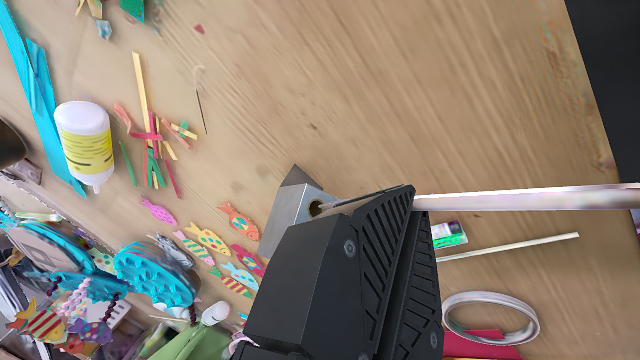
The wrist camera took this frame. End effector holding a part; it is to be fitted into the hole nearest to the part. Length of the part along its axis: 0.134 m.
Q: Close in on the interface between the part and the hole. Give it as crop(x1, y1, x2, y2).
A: crop(270, 150, 370, 250)
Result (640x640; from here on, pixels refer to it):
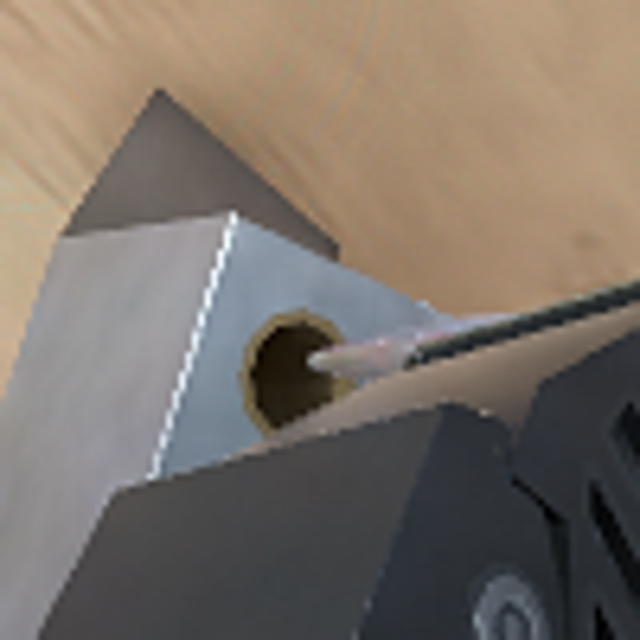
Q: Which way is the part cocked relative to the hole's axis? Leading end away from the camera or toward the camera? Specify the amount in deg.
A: 0°
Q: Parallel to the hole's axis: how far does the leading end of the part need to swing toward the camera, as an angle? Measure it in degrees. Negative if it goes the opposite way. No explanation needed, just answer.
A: 0
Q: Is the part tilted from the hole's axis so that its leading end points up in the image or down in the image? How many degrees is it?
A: Down, 1°
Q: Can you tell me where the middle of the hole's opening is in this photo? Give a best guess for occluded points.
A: [299, 379]
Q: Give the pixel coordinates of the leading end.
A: [318, 361]
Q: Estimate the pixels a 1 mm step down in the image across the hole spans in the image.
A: 9.8
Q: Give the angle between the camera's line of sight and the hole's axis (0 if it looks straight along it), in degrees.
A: 33°
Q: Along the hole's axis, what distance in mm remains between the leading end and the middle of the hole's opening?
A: 6.3 mm
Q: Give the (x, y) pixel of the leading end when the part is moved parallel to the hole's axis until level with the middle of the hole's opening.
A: [284, 361]
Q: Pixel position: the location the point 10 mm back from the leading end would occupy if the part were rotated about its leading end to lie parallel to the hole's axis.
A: [377, 361]
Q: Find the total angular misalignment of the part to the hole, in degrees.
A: 1°
